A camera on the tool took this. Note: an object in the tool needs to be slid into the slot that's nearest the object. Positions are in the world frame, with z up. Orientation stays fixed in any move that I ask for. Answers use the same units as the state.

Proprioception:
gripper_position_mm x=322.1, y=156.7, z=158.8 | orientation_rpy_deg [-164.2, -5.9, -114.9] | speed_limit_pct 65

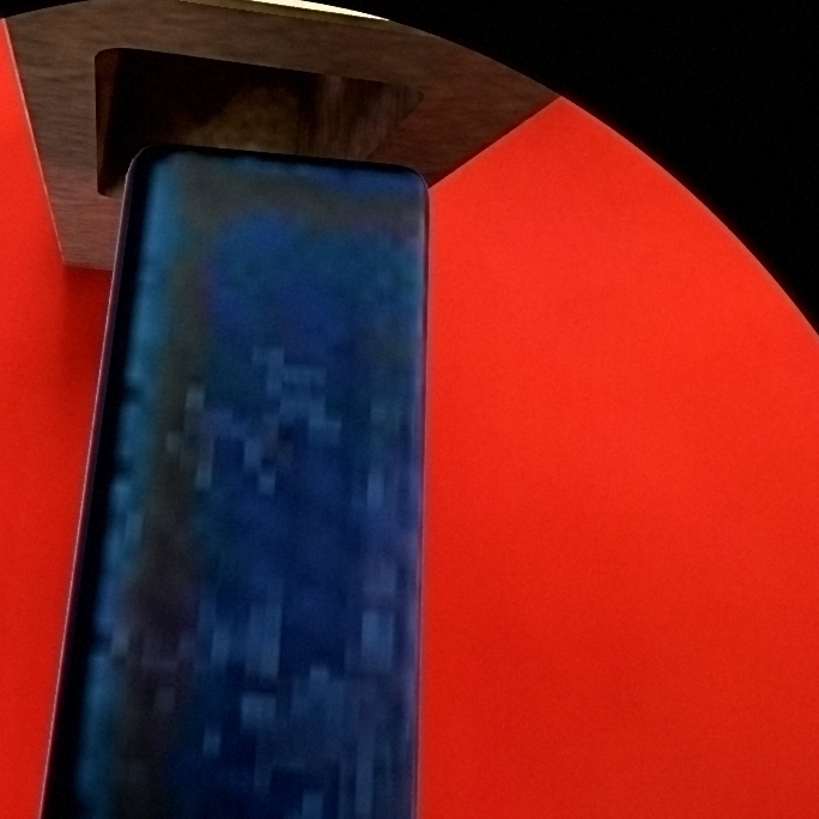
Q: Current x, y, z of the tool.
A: x=322.1, y=156.7, z=158.8
